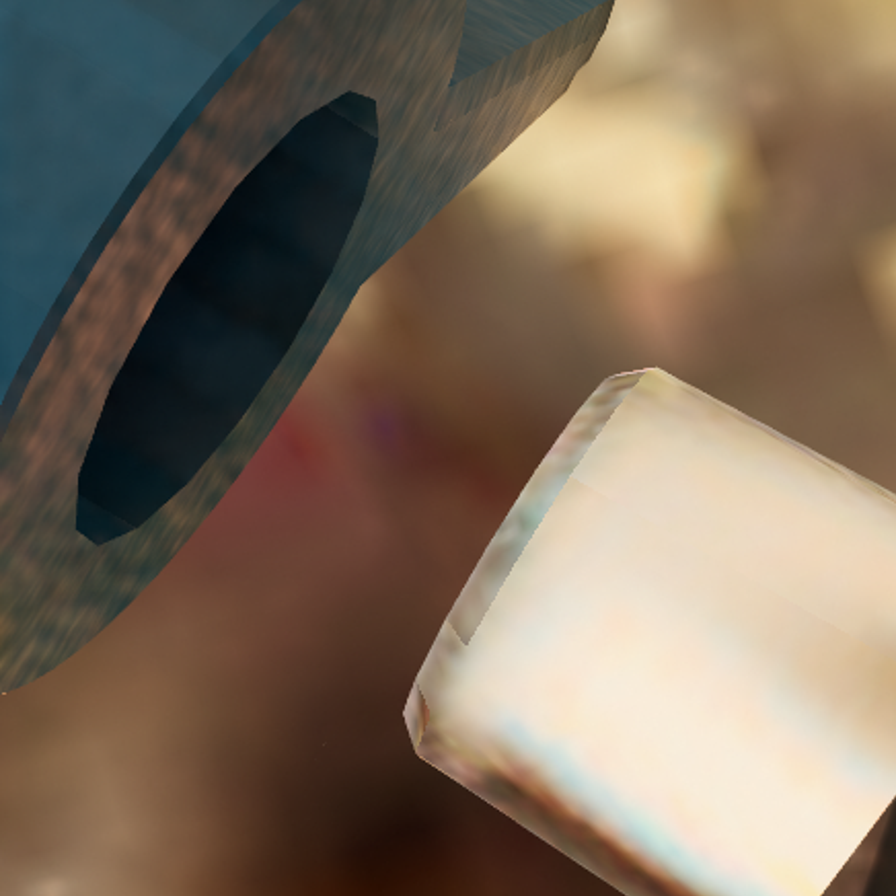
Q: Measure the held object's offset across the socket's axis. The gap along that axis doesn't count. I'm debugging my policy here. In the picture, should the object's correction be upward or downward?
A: Upward
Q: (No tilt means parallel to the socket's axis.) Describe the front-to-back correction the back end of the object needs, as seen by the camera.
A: Leaning away from the camera
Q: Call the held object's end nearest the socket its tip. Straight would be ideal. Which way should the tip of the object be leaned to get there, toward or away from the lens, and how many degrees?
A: Toward the lens, 3.0°
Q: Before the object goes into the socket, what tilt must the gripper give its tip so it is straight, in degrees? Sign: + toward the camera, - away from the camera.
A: +3.0°
